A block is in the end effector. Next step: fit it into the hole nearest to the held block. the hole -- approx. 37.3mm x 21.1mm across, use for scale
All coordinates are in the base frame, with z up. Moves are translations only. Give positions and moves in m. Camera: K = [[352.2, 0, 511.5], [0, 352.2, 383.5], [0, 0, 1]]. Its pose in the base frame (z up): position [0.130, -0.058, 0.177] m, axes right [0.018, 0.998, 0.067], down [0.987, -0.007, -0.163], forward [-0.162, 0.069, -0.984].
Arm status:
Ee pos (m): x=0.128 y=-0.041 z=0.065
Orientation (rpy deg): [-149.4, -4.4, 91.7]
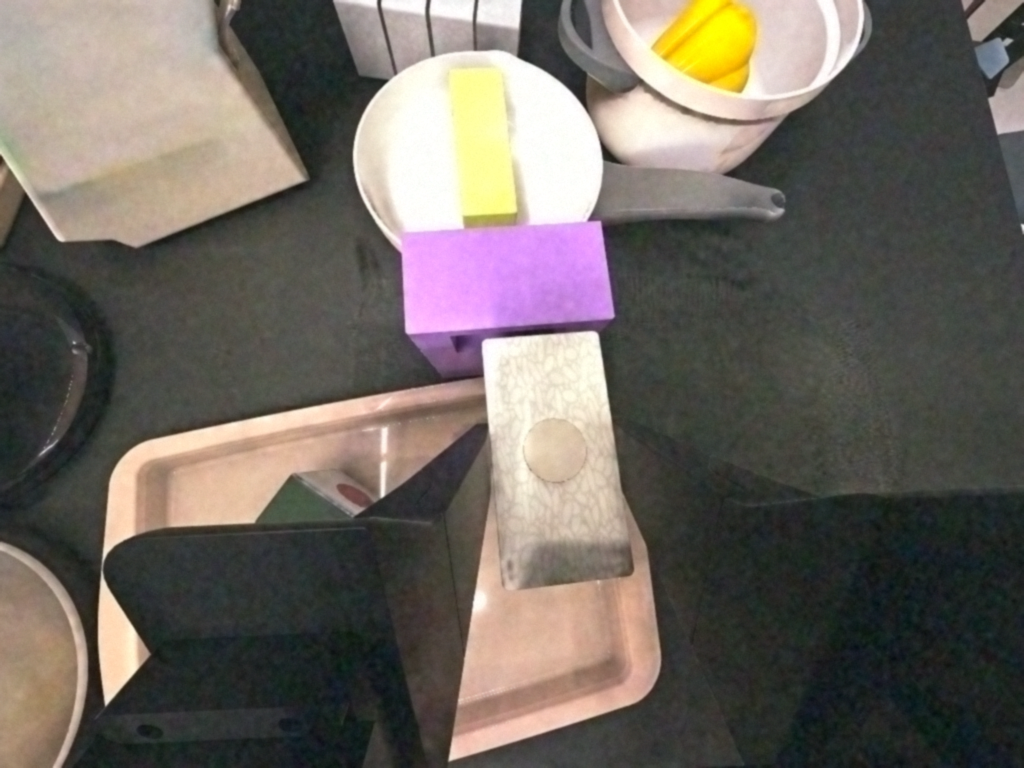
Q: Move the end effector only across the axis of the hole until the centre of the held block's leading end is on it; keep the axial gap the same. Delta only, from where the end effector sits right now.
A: x=0.001 y=-0.009 z=-0.004
